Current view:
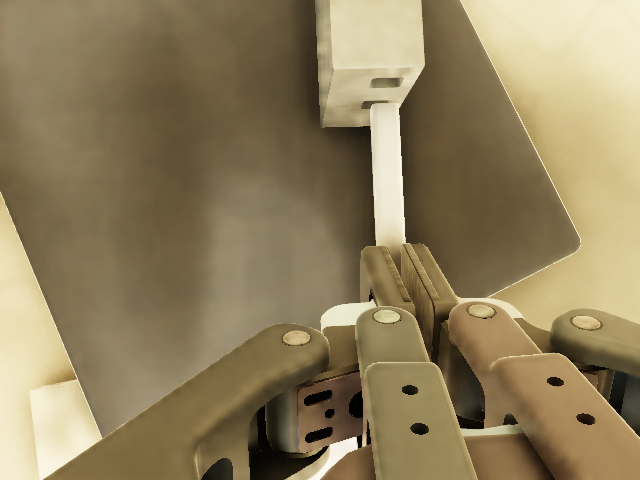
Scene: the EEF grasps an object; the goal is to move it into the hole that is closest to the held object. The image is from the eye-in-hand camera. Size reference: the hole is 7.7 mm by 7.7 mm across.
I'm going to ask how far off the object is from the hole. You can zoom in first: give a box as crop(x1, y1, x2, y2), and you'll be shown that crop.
crop(290, 50, 460, 220)
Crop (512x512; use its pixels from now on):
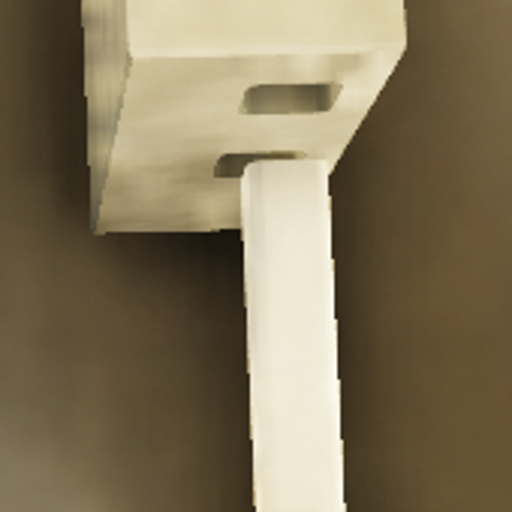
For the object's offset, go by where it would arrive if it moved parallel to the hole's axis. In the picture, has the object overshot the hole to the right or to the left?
It has overshot to the right.
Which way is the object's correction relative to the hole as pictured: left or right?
Left
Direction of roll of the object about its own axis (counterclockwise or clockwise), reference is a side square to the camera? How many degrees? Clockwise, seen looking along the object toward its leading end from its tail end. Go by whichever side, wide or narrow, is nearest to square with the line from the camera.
clockwise, 9°
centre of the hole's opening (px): x=258, y=164
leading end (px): x=283, y=172
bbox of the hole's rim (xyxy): [210, 150, 308, 177]
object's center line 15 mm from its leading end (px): x=291, y=338
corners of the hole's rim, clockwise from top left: x=220, y=153, x=308, y=150, x=294, y=175, x=210, y=177
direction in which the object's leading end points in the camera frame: [-0.04, -1.00, 0.09]
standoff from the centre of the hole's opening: 0.8 mm
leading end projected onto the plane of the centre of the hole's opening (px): x=282, y=163
